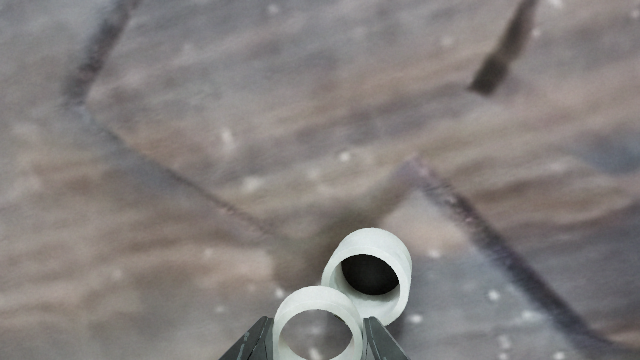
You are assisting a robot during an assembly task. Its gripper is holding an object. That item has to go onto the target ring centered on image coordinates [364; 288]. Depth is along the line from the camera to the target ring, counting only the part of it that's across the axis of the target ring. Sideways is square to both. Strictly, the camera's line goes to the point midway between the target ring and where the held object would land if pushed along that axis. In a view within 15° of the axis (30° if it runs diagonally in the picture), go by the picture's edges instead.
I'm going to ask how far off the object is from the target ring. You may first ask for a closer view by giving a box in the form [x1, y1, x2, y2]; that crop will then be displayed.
[190, 40, 510, 360]
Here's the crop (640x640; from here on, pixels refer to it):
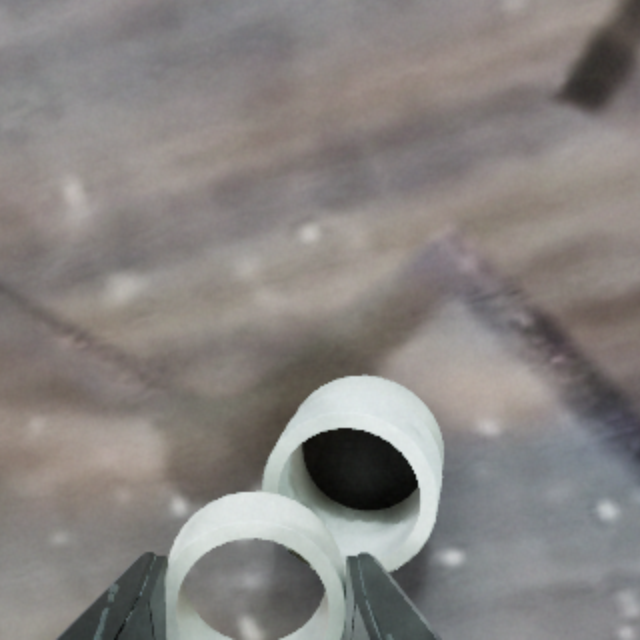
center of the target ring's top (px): (348, 496)
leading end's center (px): (255, 575)
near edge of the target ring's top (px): (381, 418)
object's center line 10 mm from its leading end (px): (252, 609)
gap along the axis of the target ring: 3.2 mm
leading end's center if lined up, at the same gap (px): (344, 506)
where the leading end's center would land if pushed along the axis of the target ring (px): (260, 564)
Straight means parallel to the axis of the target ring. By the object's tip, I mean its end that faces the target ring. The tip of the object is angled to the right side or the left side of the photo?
It is angled to the left side.
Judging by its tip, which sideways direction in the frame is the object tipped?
Left
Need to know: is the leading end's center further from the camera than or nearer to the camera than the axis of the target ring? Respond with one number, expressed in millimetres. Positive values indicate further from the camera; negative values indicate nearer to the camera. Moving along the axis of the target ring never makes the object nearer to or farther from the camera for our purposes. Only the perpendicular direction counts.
+12.7
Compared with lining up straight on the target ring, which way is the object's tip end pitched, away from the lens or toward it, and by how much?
Away from the lens, 6°
